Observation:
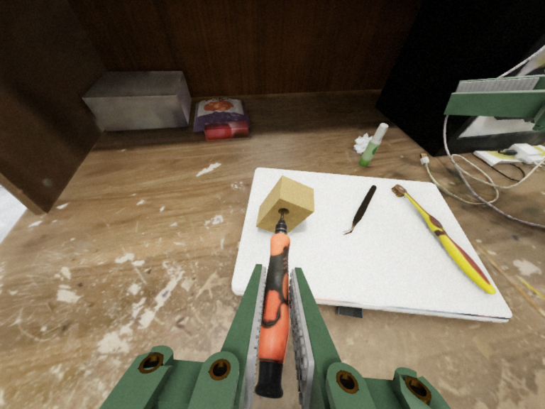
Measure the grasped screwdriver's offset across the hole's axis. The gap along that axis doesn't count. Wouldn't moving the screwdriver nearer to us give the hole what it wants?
No

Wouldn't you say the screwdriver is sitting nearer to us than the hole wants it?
Yes

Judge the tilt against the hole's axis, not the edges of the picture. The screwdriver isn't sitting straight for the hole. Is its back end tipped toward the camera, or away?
Toward

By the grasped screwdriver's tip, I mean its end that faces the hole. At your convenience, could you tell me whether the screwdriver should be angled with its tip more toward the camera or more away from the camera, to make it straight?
Toward
